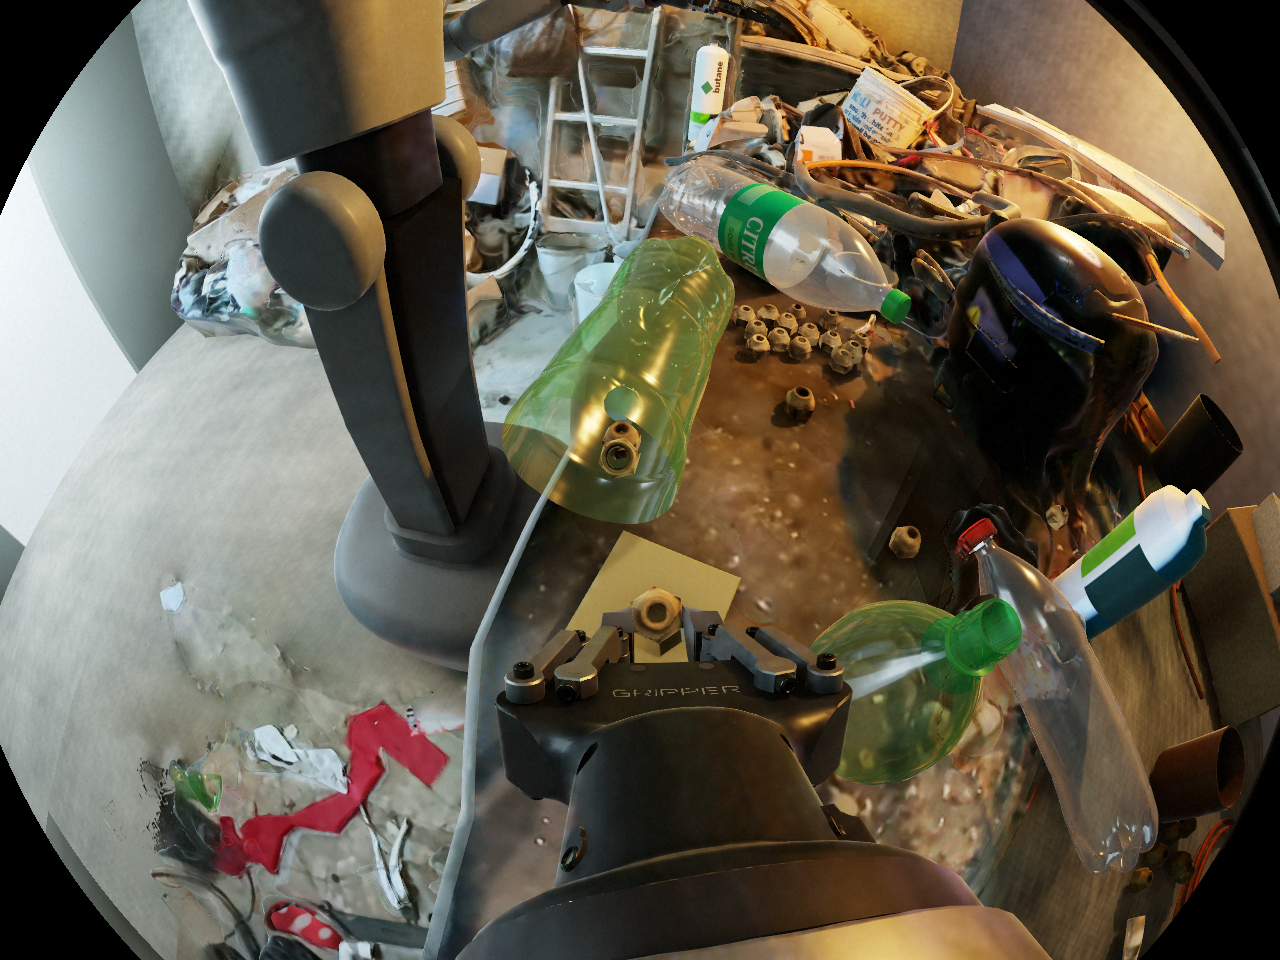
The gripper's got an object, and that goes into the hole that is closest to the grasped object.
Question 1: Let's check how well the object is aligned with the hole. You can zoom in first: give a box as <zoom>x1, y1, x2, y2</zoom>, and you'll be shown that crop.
<zoom>590, 580, 710, 700</zoom>
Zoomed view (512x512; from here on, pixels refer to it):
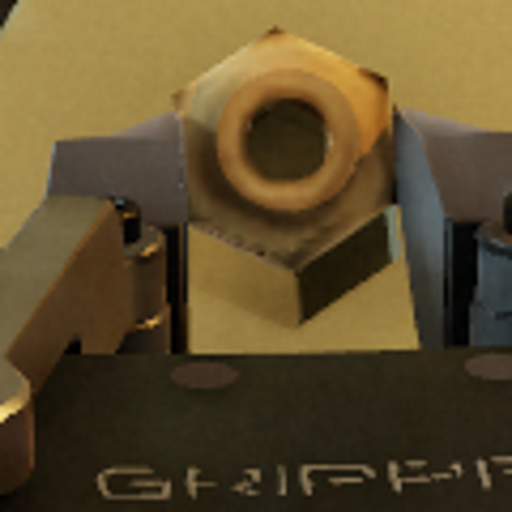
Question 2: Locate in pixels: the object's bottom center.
(281, 157)
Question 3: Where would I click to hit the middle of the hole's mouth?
(281, 205)
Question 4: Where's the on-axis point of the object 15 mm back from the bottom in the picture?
(287, 143)
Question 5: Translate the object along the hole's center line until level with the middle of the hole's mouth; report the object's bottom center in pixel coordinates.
(275, 222)
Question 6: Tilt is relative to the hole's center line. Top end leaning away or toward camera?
toward
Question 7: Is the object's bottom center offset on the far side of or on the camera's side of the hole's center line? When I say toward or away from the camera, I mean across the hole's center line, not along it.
Camera's side
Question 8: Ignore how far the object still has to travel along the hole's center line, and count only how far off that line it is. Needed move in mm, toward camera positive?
-2.4 mm
